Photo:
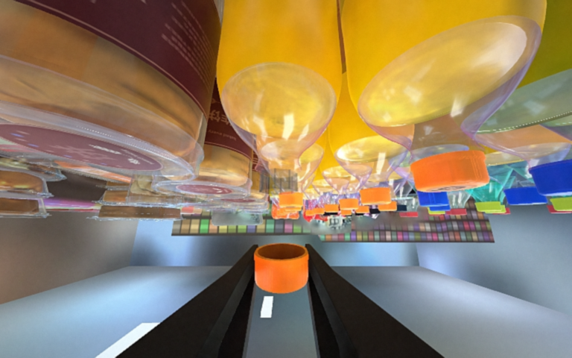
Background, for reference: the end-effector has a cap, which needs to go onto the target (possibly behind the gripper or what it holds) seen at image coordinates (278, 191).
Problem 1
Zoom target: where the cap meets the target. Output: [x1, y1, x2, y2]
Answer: [190, 140, 370, 320]
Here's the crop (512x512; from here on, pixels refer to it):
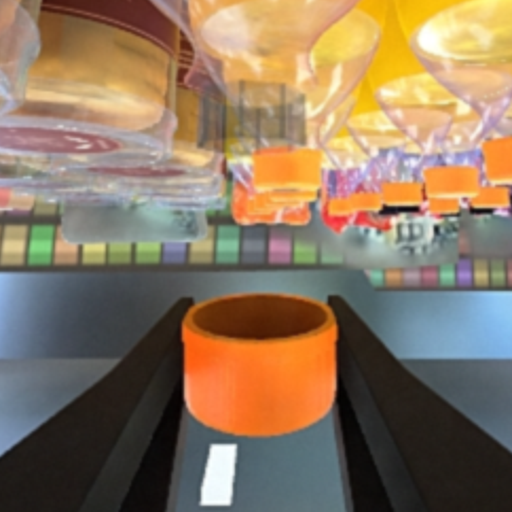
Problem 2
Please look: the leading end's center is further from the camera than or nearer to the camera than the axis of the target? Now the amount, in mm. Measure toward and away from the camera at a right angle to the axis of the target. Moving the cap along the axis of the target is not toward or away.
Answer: Hard to tell from this view: probably between 14.0 mm nearer and 1.0 mm nearer. A closer look or another angle would help.
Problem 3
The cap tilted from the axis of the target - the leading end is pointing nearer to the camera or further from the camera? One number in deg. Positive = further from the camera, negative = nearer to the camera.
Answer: -8
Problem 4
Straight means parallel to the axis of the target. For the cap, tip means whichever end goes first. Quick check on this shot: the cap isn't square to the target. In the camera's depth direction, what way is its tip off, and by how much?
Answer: Toward the camera, 8°
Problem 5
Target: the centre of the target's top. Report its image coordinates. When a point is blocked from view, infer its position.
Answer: [250, 146]
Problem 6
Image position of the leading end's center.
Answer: [260, 314]
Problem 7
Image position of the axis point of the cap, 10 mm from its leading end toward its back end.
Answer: [260, 365]
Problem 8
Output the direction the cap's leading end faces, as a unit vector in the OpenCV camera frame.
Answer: [0.00, -0.99, 0.11]
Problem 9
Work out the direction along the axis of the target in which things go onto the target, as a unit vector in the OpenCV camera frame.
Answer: [0.01, -0.97, 0.24]
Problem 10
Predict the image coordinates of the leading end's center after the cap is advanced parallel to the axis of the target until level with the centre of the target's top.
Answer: [262, 141]
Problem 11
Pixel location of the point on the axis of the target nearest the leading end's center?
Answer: [247, 308]
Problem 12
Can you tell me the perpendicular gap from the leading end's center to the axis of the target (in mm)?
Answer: 7.7
